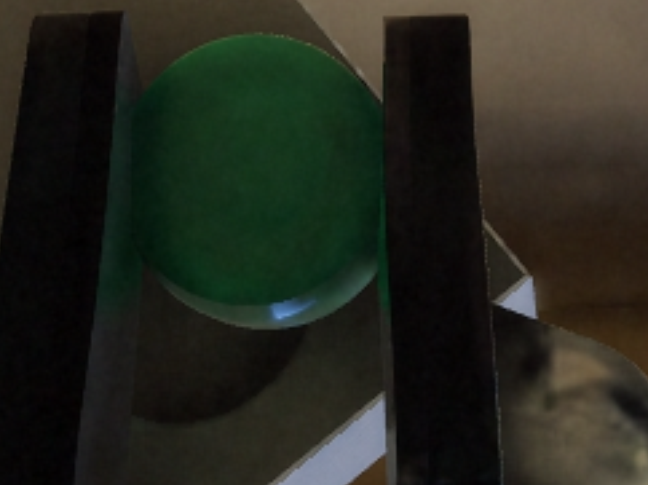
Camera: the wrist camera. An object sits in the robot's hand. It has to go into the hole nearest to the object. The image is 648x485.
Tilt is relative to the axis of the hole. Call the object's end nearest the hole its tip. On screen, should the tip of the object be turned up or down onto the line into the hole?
down
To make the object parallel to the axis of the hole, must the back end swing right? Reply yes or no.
no
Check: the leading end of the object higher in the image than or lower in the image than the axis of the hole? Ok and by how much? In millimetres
higher, 5 mm
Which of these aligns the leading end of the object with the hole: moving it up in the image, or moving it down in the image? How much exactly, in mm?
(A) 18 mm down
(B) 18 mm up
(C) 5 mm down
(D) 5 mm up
C
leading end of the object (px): [270, 194]
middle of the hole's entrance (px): [187, 290]
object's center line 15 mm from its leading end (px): [251, 161]
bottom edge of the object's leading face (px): [266, 332]
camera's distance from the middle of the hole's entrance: 15.2 cm
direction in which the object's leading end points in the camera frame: [0.02, 0.35, 0.94]
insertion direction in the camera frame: [0.10, 0.47, 0.88]
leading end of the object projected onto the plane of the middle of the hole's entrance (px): [291, 231]
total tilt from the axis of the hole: 9°
